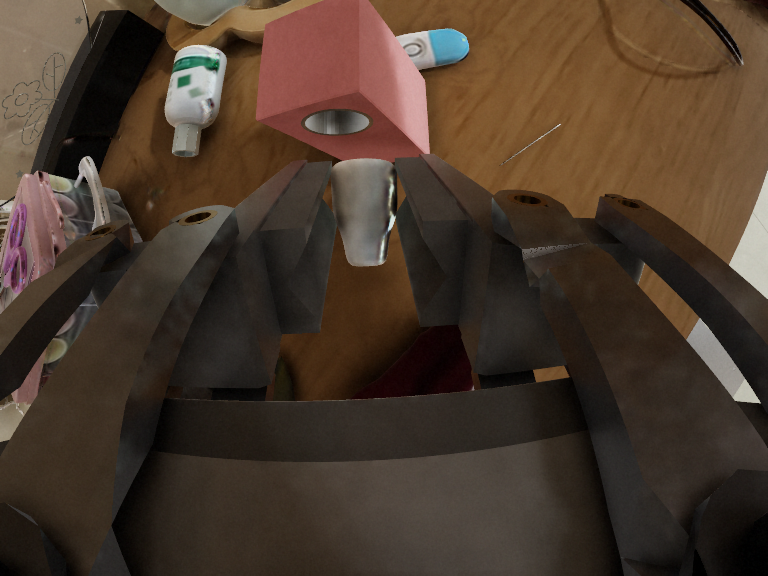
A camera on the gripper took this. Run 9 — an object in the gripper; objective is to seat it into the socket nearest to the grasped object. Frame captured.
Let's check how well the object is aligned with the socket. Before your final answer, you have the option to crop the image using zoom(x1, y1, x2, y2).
zoom(260, 0, 540, 280)
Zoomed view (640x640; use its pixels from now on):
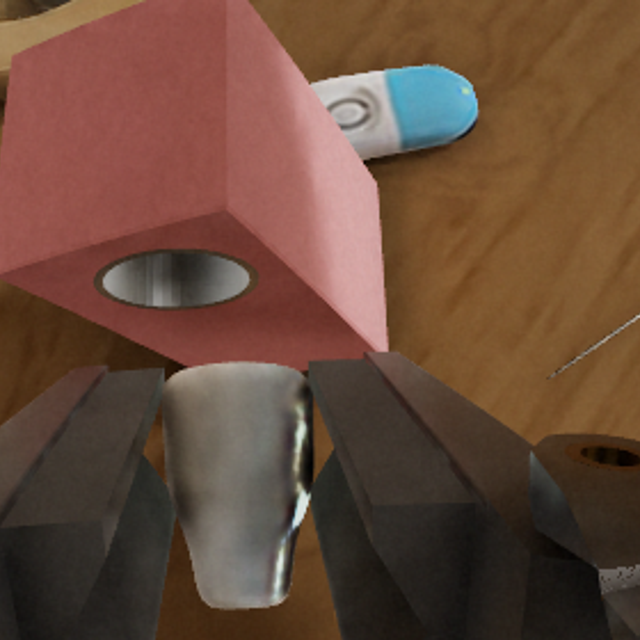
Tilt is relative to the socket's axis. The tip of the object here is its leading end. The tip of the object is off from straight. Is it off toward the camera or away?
toward
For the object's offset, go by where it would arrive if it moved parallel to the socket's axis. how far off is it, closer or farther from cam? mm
closer, 6.3 mm
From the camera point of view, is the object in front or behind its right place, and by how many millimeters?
In front, 6.3 mm
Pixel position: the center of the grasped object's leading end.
x=236, y=377
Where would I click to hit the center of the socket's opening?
x=176, y=281
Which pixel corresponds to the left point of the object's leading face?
x=161, y=378
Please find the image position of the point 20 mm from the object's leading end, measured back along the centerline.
x=239, y=528
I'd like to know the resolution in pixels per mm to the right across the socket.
7.1
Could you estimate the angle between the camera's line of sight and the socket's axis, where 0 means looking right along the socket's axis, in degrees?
67°
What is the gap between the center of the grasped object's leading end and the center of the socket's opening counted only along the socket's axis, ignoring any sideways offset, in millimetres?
16.5 mm
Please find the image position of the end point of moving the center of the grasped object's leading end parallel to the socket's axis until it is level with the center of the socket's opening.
x=234, y=263
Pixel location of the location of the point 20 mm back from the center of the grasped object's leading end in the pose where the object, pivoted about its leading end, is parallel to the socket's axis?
x=239, y=527
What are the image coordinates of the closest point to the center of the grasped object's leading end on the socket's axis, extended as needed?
x=176, y=390
